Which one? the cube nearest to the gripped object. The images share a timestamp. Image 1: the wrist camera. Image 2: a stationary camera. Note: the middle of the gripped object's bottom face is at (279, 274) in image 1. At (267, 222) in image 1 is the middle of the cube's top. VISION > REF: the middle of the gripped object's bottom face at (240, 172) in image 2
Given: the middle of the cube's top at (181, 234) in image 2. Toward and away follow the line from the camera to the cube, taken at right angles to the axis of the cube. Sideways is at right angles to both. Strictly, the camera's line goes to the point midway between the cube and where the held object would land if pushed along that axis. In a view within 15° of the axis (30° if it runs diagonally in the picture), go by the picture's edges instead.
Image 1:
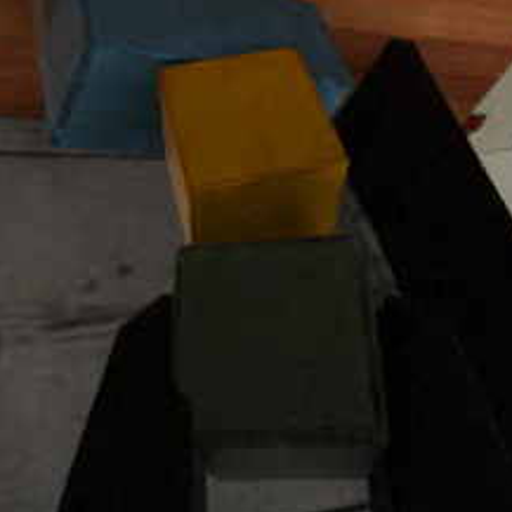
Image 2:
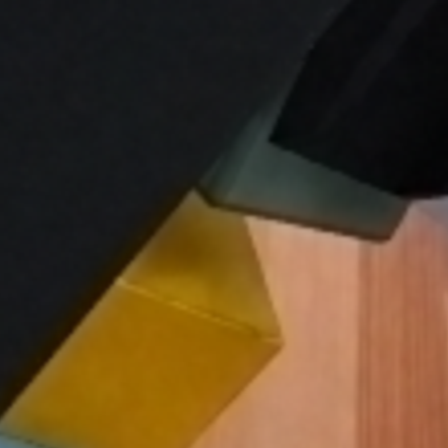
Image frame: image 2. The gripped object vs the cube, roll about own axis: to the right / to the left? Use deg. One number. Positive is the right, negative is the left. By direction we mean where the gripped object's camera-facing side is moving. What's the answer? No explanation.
12

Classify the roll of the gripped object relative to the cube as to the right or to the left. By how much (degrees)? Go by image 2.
Right, 12°

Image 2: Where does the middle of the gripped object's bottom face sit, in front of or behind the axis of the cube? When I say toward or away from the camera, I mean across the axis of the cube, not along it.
Behind

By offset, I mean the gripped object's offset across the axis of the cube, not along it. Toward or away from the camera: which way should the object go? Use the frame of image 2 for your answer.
Toward the camera

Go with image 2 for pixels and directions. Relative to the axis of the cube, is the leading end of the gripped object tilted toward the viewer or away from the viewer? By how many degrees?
Toward, 9°

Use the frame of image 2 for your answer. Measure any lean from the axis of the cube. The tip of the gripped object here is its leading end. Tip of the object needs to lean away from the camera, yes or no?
Yes

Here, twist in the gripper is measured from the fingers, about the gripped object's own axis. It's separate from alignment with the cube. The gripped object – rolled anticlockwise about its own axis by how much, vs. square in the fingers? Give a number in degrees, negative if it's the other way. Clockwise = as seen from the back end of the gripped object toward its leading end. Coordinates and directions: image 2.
8

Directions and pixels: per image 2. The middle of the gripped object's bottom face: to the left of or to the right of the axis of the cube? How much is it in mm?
Right, 0.6 mm

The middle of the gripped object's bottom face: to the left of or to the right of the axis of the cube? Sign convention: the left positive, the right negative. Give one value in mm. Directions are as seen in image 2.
-0.6

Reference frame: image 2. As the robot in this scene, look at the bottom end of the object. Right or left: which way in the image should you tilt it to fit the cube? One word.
left
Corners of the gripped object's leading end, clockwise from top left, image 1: (173, 242), (364, 228), (371, 302), (213, 310)
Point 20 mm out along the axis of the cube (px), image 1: (302, 326)
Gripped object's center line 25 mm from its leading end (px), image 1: (286, 437)
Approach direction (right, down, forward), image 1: [-0.22, -0.72, 0.66]
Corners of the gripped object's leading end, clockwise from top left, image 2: (92, 94), (269, 139), (391, 250), (206, 211)
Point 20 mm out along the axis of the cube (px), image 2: (276, 123)
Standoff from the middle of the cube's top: 11.1 mm
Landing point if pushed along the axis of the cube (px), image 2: (188, 231)
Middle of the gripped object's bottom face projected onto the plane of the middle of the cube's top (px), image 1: (261, 219)

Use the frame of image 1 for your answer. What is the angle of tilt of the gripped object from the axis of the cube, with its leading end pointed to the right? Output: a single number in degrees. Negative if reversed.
15
